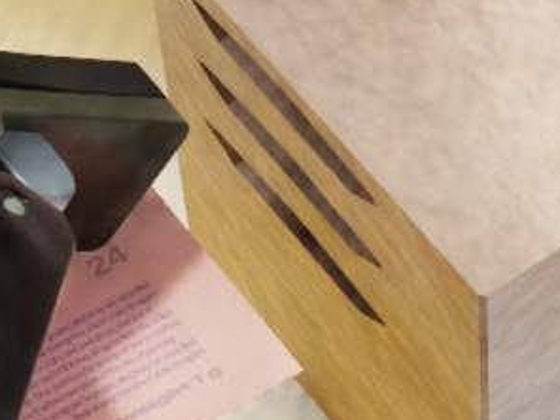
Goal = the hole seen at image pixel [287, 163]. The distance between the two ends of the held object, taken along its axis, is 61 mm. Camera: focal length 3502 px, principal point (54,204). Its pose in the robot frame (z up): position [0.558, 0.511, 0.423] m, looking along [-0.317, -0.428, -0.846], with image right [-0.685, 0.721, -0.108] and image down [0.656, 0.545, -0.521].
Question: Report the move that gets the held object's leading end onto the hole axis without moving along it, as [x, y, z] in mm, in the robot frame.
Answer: [-1.3, -5.6, 2.3]
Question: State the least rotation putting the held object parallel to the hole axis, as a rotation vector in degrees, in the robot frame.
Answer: [1, 6, 1]
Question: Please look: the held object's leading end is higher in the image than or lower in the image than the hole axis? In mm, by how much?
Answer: 6 mm lower
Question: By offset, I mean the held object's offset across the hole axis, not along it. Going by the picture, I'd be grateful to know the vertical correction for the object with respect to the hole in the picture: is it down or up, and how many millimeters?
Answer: Up, 6 mm
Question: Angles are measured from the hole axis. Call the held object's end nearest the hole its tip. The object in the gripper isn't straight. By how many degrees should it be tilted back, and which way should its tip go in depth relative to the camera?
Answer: 5°, tip toward the camera
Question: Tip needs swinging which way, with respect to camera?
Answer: Toward the camera.
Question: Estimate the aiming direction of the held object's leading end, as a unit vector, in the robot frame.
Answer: [-0.97, 0.24, -0.10]
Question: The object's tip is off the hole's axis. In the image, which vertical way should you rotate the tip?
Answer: Up
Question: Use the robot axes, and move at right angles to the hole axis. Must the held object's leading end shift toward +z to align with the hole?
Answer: Yes
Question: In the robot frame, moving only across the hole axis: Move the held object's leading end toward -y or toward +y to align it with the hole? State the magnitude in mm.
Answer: 6 mm -y
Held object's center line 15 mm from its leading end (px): (116,324)
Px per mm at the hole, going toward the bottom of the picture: 8.2
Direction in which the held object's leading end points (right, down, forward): [0.84, -0.45, 0.29]
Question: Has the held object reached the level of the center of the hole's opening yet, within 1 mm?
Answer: No
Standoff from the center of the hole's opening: 14 mm
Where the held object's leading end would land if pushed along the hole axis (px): (315,205)
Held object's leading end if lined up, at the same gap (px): (191,225)
